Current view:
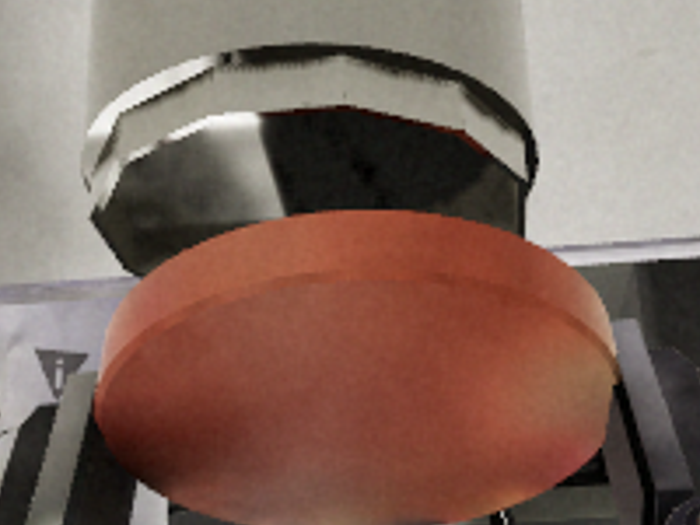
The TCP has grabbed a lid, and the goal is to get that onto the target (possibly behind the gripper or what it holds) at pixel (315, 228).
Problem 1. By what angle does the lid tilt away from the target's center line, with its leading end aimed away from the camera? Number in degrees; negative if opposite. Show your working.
Leading end at (360, 369)
10 mm back along its center line: (363, 427)
If it were straight, that would be at (363, 432)
The difference has a component of 3.9 px closer to the camera
At about 2.18 px/mm, that's 3.9 / 2.18 = 1.8 mm
Its back end leans asin(1.8 / 10) = 10° that way, so its leading end points farther from the camera
=> 10
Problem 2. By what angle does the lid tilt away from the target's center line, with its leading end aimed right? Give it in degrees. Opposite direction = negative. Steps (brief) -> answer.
Leading end at (360, 369)
10 mm back along its center line: (363, 427)
If it were straight, that would be at (363, 432)
The difference has a component of 0.3 px left
At about 6.8 px/mm, that's 0.3 / 6.8 = 0.0 mm
Its back end leans asin(0.0 / 10) = 0° that way
=> 0
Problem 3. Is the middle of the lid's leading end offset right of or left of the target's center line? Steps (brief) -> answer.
Leading end at (360, 369), target at (315, 228)
Gap along the axis ≈ 24.4 mm
Pushed straight on, it lands at (355, 226)
Its miss has a component of 40.2 px right
Scale that way ≈ 6.31 px/mm
Offset = 40.2 / 6.31 = 6.4 mm
=> Right
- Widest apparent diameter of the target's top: 437 px
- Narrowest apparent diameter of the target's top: 209 px
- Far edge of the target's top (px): (320, 316)
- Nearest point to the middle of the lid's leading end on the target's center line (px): (318, 371)
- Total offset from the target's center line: 6.4 mm
